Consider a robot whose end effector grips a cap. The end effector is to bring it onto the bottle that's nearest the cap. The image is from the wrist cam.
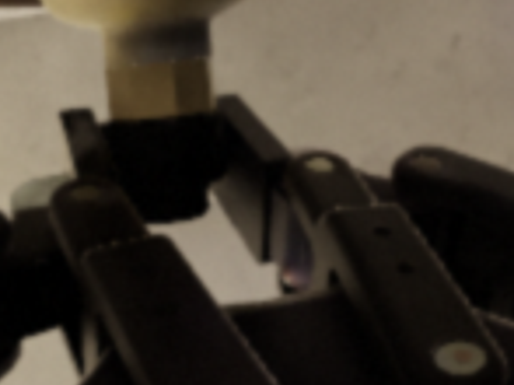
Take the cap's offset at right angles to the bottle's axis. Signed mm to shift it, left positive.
-2 mm
